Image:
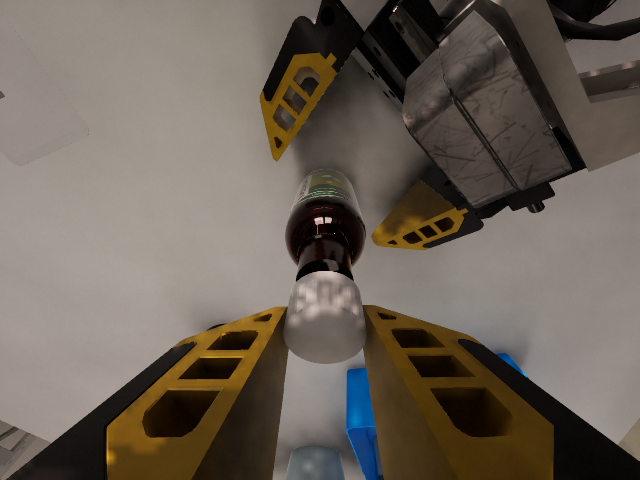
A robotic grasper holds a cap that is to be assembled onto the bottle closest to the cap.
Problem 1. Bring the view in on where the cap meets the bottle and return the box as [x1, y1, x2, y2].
[270, 230, 400, 360]
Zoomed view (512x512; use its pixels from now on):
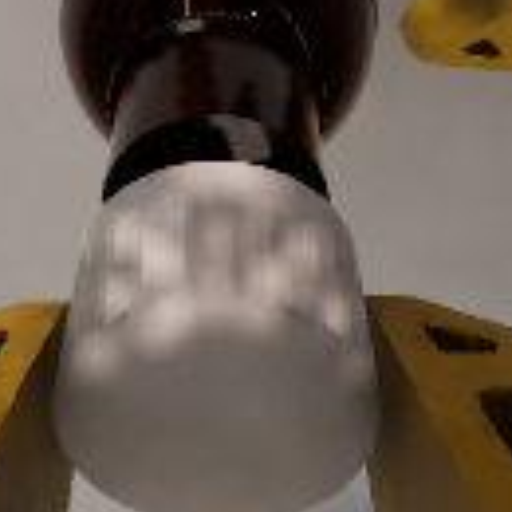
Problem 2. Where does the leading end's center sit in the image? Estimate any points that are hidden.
[217, 272]
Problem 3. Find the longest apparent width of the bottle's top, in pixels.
228 px
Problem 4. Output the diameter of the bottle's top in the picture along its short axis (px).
173 px
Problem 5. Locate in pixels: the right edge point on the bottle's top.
[330, 209]
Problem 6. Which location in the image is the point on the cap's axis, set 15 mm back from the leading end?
[216, 388]
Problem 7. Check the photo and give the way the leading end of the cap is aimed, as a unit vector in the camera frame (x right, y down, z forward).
[0.03, -0.48, 0.88]
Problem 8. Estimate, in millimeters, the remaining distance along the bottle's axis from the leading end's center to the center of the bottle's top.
7 mm
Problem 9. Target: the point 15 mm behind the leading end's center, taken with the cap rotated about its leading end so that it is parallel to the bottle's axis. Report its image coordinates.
[216, 391]
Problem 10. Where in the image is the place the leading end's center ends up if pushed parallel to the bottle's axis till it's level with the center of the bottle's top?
[218, 226]
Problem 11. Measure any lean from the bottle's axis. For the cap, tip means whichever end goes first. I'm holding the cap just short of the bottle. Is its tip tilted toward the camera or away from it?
Away from the camera.
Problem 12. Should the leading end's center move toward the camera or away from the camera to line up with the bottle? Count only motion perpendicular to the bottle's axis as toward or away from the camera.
toward
